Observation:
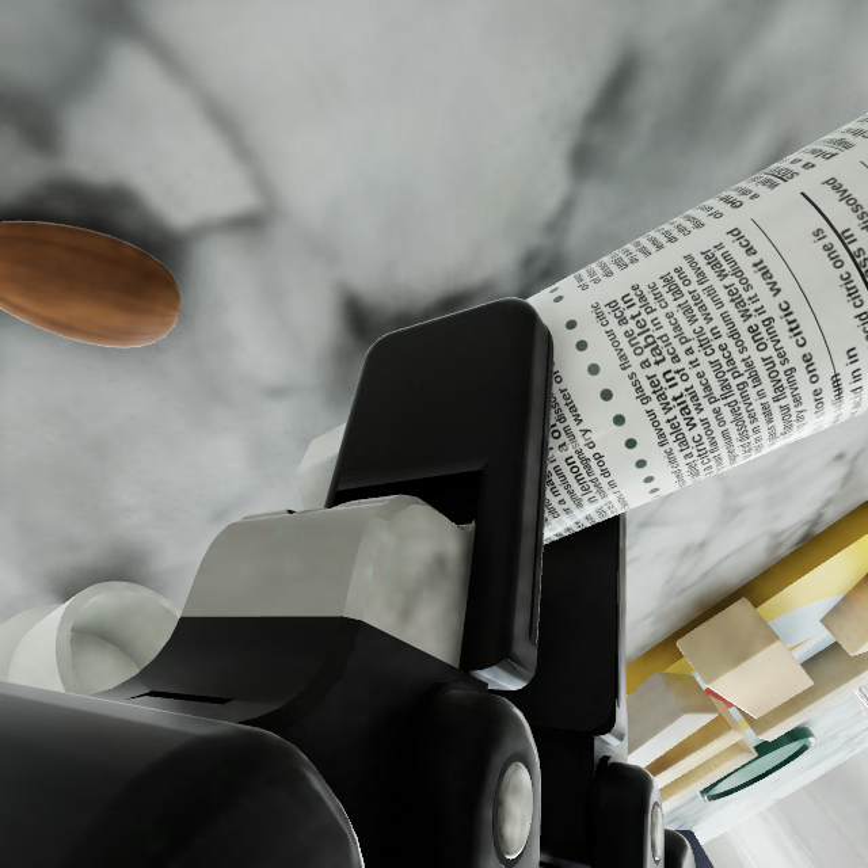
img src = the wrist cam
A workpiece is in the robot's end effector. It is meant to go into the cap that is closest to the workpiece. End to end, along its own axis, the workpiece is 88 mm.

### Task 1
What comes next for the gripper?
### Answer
Tilt the workpiece's back end 10° toward the top of the picture and 10° further from the camera, pivoting on its leading end. Shift the workpiece 2 mm nearer to the camera. Then push it straight in.
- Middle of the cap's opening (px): (147, 664)
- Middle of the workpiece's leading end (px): (349, 515)
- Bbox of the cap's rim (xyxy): [68, 591, 211, 750]
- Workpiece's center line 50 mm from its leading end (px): (694, 350)
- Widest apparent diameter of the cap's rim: 173 px
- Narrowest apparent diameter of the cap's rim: 127 px
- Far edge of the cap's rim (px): (191, 632)
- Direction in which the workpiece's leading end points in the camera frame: [-0.86, 0.43, 0.28]
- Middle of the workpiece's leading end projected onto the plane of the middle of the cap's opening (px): (154, 661)
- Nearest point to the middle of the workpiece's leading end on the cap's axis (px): (345, 517)
